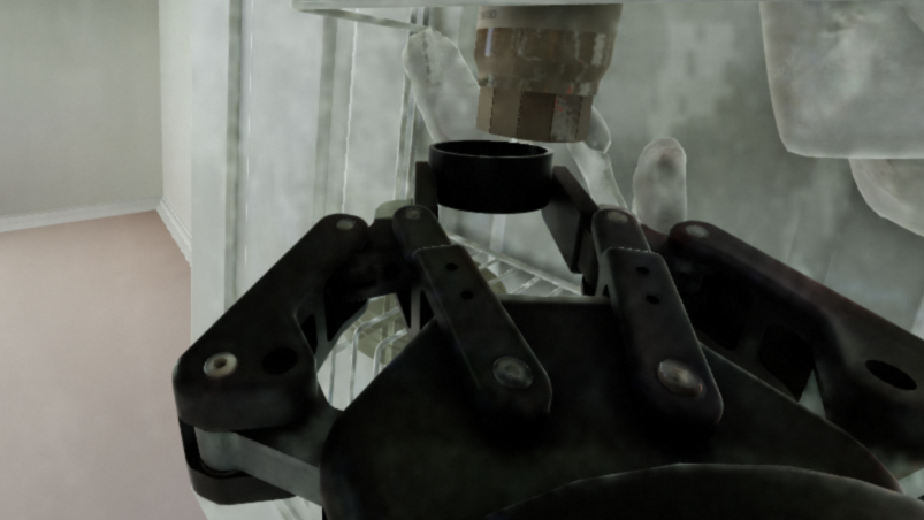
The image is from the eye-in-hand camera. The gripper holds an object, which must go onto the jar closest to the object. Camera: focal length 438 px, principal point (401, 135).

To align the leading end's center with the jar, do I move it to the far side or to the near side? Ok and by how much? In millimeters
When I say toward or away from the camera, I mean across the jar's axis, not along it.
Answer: Unclear from this view: somewhere between 2 mm to the far side and 14 mm to the far side. I'd look again from closer, or from another side.
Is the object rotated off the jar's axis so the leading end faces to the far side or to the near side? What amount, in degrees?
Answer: Far side, 3°
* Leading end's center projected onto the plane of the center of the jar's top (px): (491, 129)
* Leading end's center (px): (489, 147)
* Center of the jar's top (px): (529, 132)
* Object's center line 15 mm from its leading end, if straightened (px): (484, 186)
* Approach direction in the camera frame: [0.08, -0.98, -0.19]
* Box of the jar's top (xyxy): [476, 122, 585, 143]
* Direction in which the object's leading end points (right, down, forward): [0.01, -0.99, -0.12]
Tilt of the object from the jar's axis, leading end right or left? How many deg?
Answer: Left, 5°
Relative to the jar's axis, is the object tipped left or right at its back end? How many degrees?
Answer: Right, 5°
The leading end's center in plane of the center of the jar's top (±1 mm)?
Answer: No
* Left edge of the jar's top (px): (475, 126)
